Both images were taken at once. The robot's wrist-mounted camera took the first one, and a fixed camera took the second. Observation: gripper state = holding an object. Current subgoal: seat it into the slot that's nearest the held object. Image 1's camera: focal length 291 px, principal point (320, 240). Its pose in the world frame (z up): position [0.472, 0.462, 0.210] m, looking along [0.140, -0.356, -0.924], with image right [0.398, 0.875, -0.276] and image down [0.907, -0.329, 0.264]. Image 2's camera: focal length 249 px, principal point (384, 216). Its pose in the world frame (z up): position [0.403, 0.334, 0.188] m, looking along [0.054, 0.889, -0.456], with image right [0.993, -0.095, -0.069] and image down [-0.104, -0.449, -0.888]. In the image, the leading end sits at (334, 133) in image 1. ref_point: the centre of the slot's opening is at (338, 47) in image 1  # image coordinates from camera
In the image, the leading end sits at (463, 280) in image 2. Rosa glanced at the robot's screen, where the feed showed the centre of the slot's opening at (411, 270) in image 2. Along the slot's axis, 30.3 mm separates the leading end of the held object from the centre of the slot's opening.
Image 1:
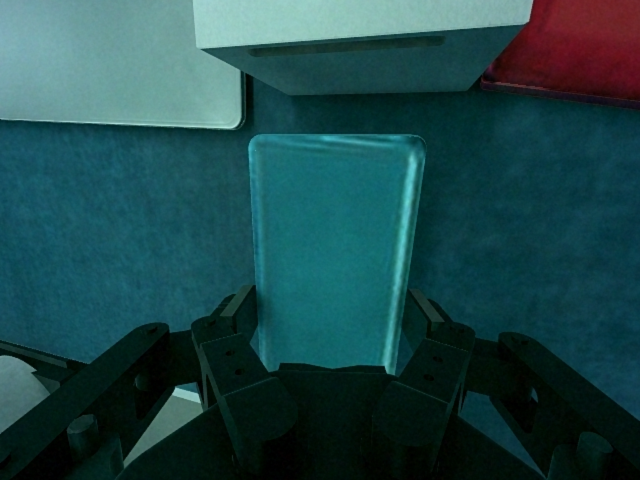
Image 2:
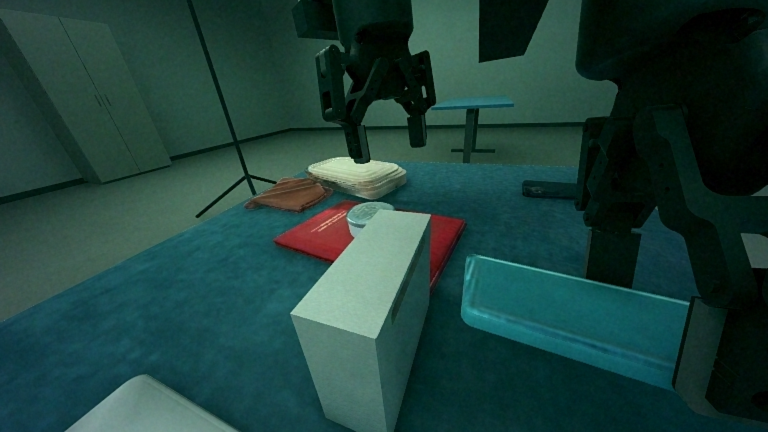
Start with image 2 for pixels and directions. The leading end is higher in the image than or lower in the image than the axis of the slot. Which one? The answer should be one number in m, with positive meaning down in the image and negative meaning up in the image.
+0.0001
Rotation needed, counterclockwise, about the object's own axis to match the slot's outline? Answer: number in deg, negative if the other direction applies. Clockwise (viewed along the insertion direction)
+15
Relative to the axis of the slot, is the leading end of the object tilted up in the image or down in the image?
Up
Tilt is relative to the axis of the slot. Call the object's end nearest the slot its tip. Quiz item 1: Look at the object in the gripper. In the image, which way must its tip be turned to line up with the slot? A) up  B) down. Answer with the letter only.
B
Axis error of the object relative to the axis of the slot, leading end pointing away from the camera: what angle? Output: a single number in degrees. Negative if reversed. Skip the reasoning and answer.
-4
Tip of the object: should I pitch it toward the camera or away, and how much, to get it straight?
Away, 4°
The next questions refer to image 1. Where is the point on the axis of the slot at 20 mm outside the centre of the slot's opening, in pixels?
(335, 105)
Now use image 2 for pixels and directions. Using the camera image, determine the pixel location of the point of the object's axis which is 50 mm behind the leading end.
(563, 304)
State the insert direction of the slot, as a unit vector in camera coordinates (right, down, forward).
[-0.93, -0.10, 0.34]
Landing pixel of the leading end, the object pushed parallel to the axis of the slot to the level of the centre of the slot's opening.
(411, 271)
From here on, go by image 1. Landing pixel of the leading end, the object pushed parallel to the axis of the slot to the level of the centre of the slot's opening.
(338, 47)
